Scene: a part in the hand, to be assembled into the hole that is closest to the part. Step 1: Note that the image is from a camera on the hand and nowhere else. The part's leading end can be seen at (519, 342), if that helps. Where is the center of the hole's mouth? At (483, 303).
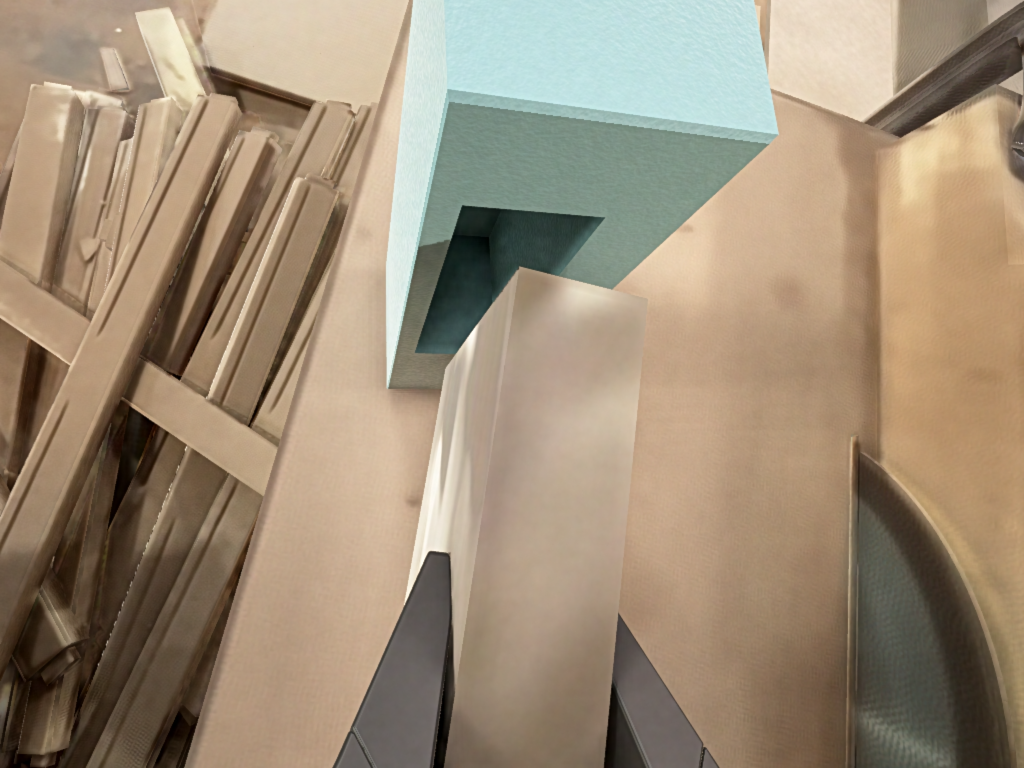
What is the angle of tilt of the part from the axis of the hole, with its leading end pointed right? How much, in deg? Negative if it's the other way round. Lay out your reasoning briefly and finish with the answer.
Leading end at (519, 342)
50 mm back along its center line: (487, 565)
If it were straight, that would be at (533, 567)
The difference has a component of 46.5 px left
At about 4.7 px/mm, that's 46.5 / 4.7 = 9.9 mm
Its back end leans asin(9.9 / 50) = 11° that way, so its leading end points right
Answer: +11

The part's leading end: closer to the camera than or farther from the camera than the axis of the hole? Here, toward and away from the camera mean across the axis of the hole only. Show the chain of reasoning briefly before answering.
Leading end at (519, 342), hole at (483, 303)
Gap along the axis ≈ 8.0 mm
Pushed straight in, it lands at (517, 310)
Its miss has a component of 8.5 px farther from the camera
Scale that way ≈ 1.54 px/mm
Offset = 8.5 / 1.54 = 5.5 mm
Answer: farther
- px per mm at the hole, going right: 4.4
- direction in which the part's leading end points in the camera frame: [0.14, -0.96, 0.22]
